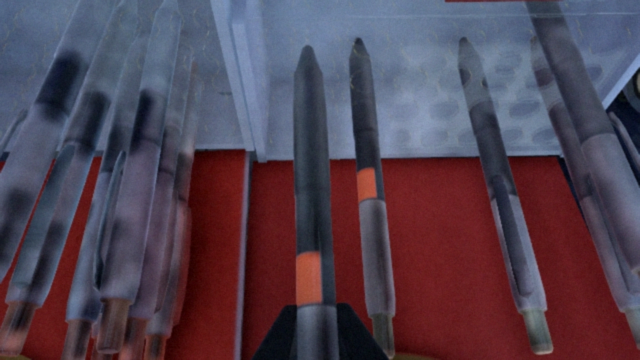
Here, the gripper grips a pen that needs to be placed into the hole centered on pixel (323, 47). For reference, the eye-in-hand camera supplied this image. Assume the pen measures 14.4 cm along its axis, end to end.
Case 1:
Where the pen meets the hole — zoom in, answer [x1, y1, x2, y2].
[250, 0, 380, 130]
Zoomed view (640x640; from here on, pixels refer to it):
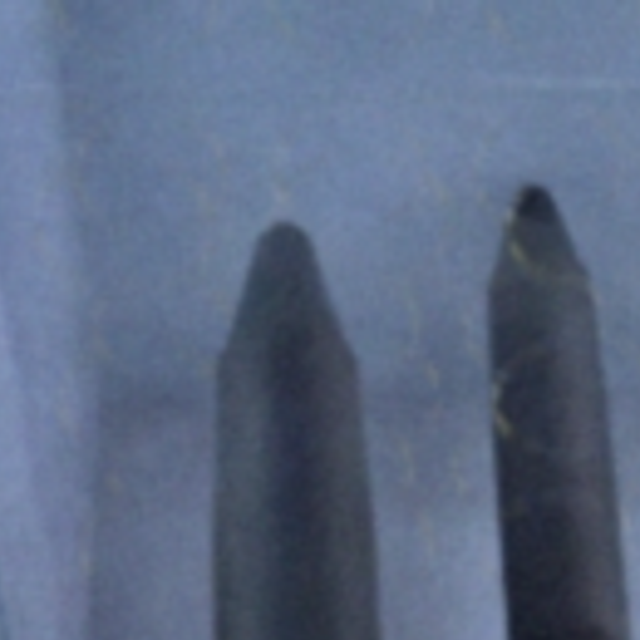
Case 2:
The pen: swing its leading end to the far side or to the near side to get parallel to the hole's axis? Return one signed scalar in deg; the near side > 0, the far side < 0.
-5
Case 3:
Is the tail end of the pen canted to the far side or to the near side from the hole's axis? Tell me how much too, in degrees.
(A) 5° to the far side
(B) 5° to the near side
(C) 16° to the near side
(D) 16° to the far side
A
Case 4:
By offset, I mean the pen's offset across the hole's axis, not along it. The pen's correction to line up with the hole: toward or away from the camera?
Away
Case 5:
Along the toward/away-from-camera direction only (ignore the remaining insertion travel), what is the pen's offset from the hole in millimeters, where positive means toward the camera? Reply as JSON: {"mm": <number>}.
{"mm": 2.8}
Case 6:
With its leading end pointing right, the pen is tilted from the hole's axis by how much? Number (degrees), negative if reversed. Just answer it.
-1
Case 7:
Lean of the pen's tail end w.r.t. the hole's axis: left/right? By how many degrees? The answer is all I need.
Right, 1°
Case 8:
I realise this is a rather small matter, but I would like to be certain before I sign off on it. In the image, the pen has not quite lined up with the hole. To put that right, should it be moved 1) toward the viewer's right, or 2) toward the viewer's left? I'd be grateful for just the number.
1
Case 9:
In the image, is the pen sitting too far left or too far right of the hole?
Left
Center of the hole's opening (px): [361, 232]
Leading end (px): [283, 234]
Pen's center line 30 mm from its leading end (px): [295, 574]
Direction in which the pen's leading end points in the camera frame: [-0.04, -0.87, 0.49]
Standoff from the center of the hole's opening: 0.0034 m
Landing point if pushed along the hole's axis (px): [283, 202]
